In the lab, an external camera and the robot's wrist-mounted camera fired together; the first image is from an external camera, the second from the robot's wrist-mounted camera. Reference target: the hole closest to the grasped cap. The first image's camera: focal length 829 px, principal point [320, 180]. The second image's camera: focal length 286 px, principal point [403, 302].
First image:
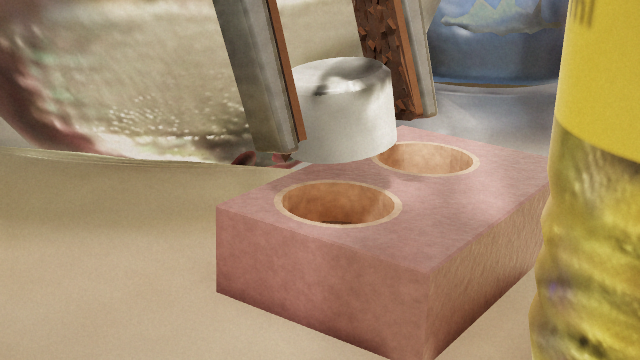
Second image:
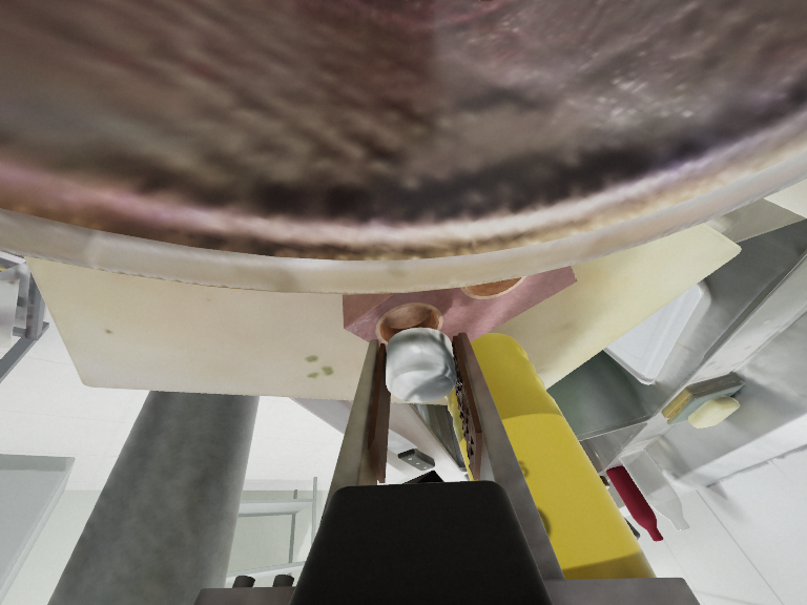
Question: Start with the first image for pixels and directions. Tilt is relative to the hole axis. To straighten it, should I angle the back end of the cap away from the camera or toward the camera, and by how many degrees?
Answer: Away from the camera, 3 degrees
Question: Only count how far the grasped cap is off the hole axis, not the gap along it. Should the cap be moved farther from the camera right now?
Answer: No
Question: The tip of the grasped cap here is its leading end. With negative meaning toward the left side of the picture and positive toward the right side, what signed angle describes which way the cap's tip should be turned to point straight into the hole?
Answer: -9°
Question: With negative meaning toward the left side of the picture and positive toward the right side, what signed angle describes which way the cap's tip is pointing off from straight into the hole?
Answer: +9°
